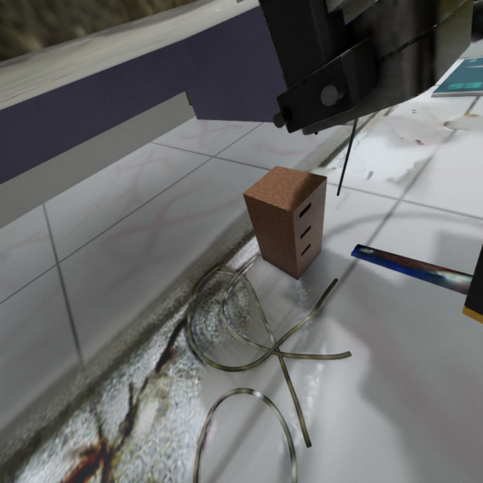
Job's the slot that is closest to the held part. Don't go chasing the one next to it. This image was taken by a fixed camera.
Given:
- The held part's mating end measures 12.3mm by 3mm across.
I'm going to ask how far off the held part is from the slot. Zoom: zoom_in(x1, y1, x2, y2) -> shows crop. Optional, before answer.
zoom_in(253, 140, 483, 370)
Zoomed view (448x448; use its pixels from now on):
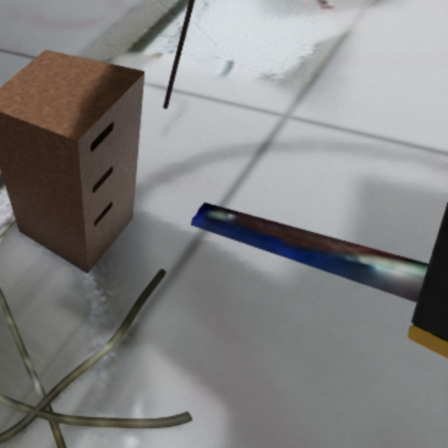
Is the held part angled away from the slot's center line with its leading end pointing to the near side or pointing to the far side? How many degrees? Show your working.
If it were straight, the held part would be seen about 81° from end-on
It's seen about 74° from end-on
Its tail end leans 81 - 74 = 7° to the near side, so its leading end points to the far side
Final answer: 7 deg to the far side
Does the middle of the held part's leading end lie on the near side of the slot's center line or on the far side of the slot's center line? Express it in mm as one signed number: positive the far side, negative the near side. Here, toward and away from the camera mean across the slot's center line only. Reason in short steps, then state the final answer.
Leading end at [196, 213], slot at [102, 179]
Gap along the axis ≈ 32.1 mm
Pushed straight in, it lands at [106, 175]
Its miss has a component of 1.3 px to the far side
Scale that way ≈ 1.04 px/mm
Offset = 1.3 / 1.04 = 1.2 mm
Final answer: +1.2
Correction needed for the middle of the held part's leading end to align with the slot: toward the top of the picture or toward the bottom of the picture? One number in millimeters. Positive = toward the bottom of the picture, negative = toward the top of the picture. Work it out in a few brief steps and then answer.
Leading end at [196, 213], slot at [102, 179]
Gap along the axis ≈ 32.1 mm
Pushed straight in, it lands at [106, 175]
Its miss has a component of 5.5 px toward the top of the picture
Scale that way ≈ 2.77 px/mm
Offset = 5.5 / 2.77 = 2.0 mm
Final answer: +2.0
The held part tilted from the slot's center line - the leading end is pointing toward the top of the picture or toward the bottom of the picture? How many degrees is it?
6 deg down
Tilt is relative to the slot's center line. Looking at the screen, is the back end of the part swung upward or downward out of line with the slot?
upward
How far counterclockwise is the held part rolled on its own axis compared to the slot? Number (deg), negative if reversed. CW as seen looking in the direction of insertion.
-15
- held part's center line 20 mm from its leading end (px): [273, 236]
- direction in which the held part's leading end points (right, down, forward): [-0.64, -0.29, 0.71]
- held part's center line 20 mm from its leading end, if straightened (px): [270, 244]
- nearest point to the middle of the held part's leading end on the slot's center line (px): [193, 218]
